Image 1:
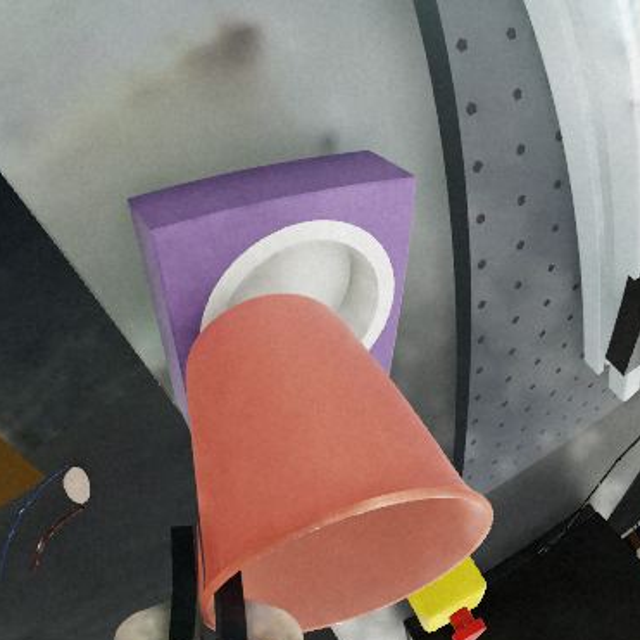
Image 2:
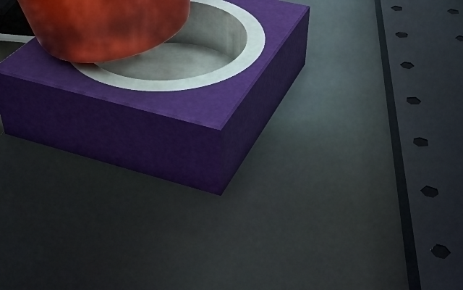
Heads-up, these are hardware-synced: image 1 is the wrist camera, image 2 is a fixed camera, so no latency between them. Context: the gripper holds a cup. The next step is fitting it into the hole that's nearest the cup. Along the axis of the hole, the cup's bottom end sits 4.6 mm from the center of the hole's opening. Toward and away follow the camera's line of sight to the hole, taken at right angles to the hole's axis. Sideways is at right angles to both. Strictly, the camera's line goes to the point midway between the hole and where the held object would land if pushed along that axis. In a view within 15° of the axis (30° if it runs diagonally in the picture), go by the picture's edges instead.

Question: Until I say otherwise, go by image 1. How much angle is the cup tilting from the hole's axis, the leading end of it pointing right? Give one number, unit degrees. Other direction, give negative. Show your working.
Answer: Leading end at [266, 357]
50 mm back along its center line: [314, 476]
If it were straight, that would be at [337, 464]
The difference has a component of 25.7 px left
At about 3.48 px/mm, that's 25.7 / 3.48 = 7.4 mm
Its tail end leans asin(7.4 / 50) = 9° that way, so its leading end points right
=> +9
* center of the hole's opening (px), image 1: [303, 320]
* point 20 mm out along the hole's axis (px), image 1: [332, 354]
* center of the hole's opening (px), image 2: [165, 36]
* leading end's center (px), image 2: [116, 25]
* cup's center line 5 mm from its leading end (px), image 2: [112, 13]
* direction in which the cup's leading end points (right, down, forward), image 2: [0.14, 0.79, 0.60]
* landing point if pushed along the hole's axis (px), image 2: [117, 36]
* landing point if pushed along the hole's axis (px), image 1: [261, 349]
